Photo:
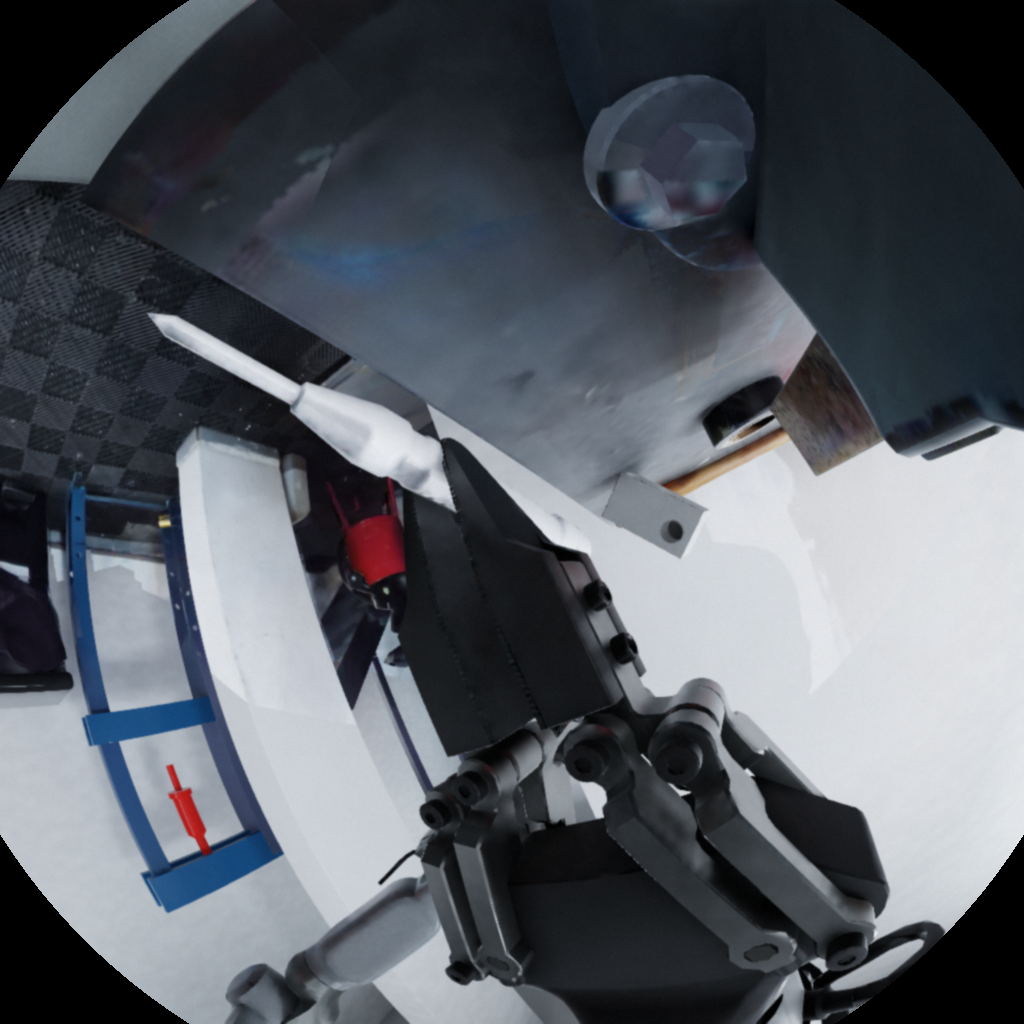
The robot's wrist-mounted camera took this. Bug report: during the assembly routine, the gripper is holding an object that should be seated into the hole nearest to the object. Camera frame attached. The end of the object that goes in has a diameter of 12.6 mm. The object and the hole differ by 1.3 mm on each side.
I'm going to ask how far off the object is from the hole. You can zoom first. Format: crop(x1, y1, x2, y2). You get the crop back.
crop(530, 450, 730, 650)
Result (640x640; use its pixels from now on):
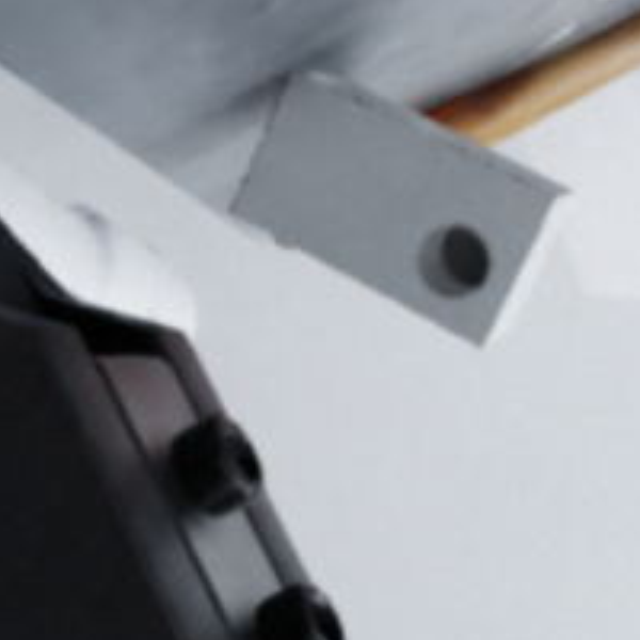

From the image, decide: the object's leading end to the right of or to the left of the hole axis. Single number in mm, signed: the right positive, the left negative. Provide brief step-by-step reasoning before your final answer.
Leading end at (161, 326), hole at (453, 261)
Gap along the axis ≈ 146.1 mm
Pushed straight in, it lands at (451, 236)
Its miss has a component of 2.0 px to the left
Scale that way ≈ 4.77 px/mm
Offset = 2.0 / 4.77 = 0.4 mm
Answer: -0.4

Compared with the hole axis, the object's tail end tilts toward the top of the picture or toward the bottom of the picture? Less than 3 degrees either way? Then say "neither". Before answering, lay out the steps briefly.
Leading end at (161, 326)
20 mm back along its center line: (50, 265)
If it were straight, that would be at (68, 353)
The difference has a component of 83.6 px toward the top of the picture
At about 11.23 px/mm, that's 83.6 / 11.23 = 7.4 mm
Its tail end leans asin(7.4 / 20) = 22° that way, so its leading end points toward the bottom of the picture
Answer: up

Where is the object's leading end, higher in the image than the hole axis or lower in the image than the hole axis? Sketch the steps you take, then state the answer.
Leading end at (161, 326), hole at (453, 261)
Gap along the axis ≈ 146.1 mm
Pushed straight in, it lands at (451, 236)
Its miss has a component of 24.7 px toward the top of the picture
Scale that way ≈ 4.97 px/mm
Offset = 24.7 / 4.97 = 5.0 mm
Answer: higher

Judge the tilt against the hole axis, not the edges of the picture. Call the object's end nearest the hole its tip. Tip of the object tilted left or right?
Right

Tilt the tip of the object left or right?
Left

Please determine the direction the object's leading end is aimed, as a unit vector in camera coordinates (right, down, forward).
[0.62, 0.34, 0.71]

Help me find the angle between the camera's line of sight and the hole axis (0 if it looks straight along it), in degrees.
12

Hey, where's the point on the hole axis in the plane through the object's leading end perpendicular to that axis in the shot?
(164, 375)
